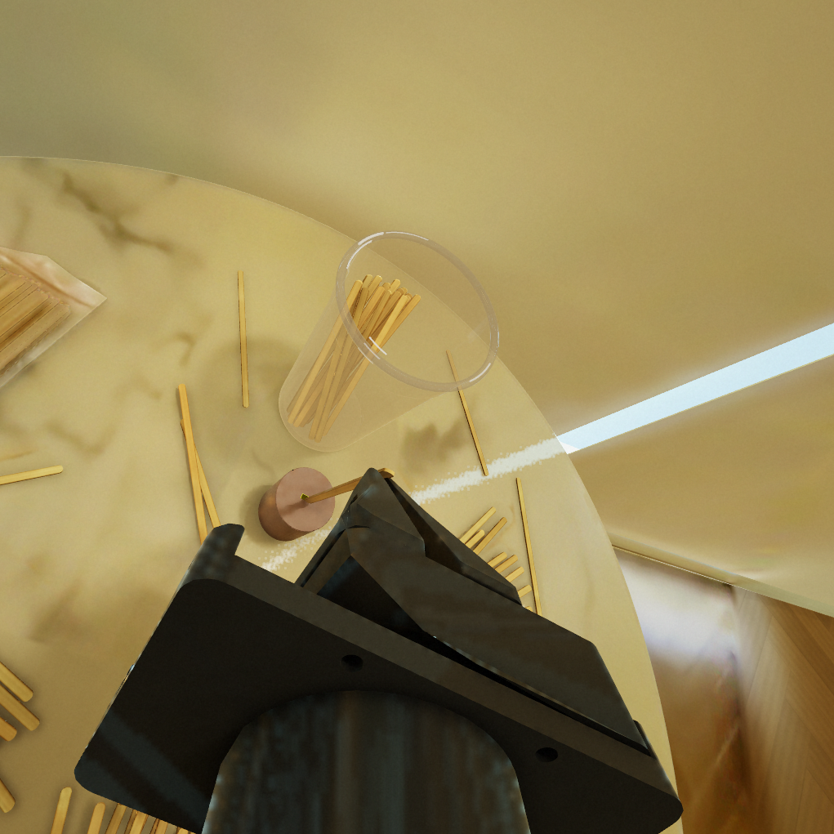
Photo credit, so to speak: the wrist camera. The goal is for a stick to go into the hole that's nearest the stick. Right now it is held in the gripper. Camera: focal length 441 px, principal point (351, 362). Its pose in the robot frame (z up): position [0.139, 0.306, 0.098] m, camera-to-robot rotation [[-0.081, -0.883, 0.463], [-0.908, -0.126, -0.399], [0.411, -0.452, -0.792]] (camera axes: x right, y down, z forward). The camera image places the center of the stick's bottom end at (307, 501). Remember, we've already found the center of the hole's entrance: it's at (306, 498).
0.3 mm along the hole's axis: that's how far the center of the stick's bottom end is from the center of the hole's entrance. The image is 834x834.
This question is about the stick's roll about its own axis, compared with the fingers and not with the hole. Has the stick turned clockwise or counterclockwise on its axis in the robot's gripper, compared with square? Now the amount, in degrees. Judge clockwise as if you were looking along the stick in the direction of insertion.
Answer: Can't tell exactly from this view: probably between 18° clockwise and 14° counterclockwise. A closer look or another angle would help.
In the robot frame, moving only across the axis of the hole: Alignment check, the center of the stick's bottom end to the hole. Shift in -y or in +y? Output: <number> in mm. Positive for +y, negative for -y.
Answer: 0.5
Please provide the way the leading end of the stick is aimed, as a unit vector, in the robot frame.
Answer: [0.11, -0.10, -0.99]
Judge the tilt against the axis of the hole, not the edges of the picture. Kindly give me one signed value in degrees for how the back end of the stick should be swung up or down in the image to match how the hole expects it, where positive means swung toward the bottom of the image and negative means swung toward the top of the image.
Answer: -7°
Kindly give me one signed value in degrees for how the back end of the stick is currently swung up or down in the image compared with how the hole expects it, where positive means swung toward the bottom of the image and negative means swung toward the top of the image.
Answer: +7°
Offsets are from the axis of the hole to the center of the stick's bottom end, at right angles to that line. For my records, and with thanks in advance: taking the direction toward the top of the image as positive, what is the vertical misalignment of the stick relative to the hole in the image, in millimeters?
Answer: -1.8 mm
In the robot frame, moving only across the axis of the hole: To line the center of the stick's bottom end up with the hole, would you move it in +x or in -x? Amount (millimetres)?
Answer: 1.8 mm +x
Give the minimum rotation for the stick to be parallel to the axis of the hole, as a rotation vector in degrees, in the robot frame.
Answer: [6, 7, 0]
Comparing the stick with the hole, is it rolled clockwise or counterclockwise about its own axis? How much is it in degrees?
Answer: Can't tell exactly from this view: probably between 21° clockwise and 11° counterclockwise. I'd look again from closer, or from another side.
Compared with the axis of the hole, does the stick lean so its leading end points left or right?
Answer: Right
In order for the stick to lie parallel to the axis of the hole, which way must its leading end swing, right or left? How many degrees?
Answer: 5° left
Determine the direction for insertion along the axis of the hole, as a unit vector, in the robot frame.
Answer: [0.00, 0.00, -1.00]
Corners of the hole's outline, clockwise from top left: (302, 493), (311, 498), (310, 502), (300, 498)
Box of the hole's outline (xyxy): [300, 493, 311, 502]
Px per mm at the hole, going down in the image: 1.6
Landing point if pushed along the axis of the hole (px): (307, 501)
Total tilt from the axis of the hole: 9°
